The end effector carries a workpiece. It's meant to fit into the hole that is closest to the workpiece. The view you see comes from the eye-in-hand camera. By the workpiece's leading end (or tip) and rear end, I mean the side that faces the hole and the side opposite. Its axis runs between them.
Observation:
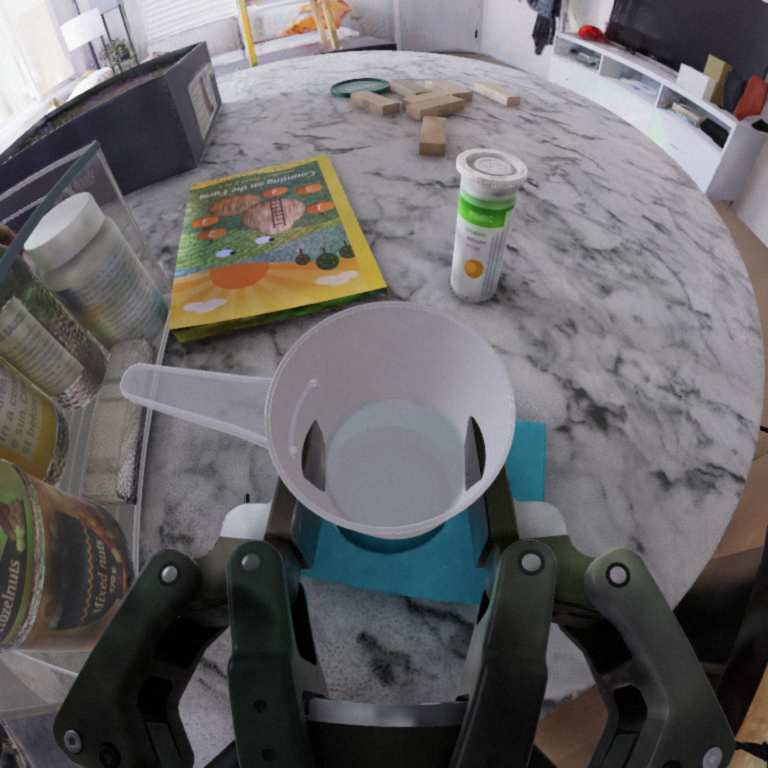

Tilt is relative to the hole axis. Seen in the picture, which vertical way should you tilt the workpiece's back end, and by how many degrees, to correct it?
Up, 4.9°
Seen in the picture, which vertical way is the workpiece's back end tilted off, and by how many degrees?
Down, 4.9°
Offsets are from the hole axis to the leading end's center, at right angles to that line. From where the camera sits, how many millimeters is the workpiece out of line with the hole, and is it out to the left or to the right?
2.7 mm, to the right
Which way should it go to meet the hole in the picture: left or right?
Left
